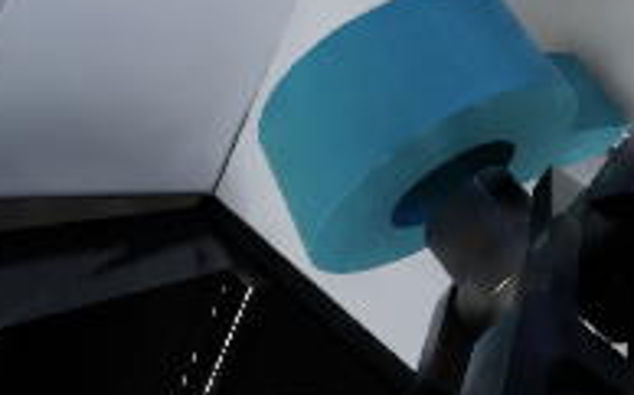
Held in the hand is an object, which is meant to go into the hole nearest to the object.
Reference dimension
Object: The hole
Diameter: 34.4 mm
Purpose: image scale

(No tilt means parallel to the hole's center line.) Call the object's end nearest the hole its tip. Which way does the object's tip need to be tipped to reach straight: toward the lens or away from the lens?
Toward the lens, by 4.5°.
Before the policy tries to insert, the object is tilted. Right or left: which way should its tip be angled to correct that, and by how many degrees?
Right, 8.2 degrees
